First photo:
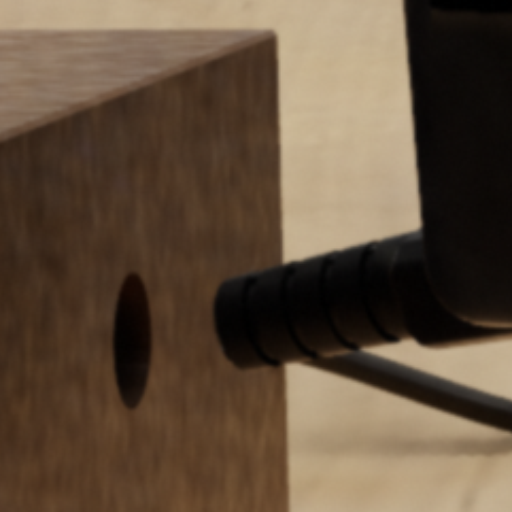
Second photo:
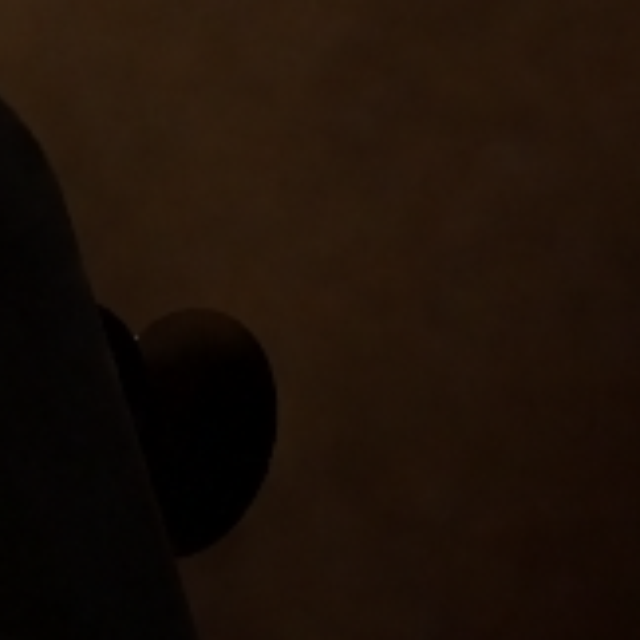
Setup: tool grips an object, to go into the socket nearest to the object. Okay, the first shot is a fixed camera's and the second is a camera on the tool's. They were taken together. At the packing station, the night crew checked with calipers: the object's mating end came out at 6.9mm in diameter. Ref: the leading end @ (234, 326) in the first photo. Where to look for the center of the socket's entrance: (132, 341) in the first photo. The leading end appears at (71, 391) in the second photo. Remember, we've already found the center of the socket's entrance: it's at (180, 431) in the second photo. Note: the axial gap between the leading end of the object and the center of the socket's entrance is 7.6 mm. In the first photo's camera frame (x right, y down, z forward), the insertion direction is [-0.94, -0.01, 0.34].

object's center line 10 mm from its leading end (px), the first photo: (365, 295)
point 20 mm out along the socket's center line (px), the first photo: (425, 345)
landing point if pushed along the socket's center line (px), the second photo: (230, 446)
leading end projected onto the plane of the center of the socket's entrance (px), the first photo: (122, 324)
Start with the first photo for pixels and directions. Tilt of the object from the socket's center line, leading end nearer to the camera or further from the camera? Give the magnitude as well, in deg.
further, 14 deg
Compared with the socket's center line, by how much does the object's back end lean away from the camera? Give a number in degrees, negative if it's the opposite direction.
-14
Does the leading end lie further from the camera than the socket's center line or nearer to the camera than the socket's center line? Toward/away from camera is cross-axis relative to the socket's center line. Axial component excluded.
nearer
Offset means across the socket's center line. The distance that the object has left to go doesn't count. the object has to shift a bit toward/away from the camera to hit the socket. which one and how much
away, 2.4 mm
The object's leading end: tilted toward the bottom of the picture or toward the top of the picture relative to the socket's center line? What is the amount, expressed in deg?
down, 12 deg
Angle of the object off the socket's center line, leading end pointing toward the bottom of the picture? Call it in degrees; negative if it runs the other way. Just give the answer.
12
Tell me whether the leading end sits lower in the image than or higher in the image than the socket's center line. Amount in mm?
higher, 1.1 mm
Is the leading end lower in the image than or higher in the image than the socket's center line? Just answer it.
higher
